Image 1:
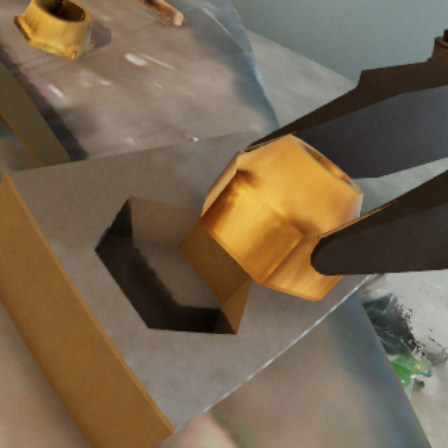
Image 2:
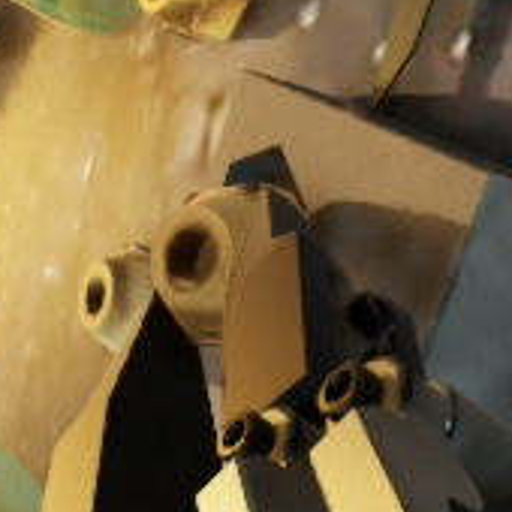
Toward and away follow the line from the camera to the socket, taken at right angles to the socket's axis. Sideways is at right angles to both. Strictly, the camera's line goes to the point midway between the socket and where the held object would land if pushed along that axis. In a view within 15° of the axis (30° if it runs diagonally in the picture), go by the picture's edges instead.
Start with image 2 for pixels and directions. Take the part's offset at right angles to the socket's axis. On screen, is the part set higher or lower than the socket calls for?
lower
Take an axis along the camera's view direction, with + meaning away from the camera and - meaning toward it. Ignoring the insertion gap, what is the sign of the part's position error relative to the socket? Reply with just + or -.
-
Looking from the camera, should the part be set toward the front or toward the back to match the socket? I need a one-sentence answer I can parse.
It should be set toward the back.
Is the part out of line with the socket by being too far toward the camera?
Yes
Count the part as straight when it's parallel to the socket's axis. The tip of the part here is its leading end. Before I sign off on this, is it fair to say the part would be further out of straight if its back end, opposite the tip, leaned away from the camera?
No
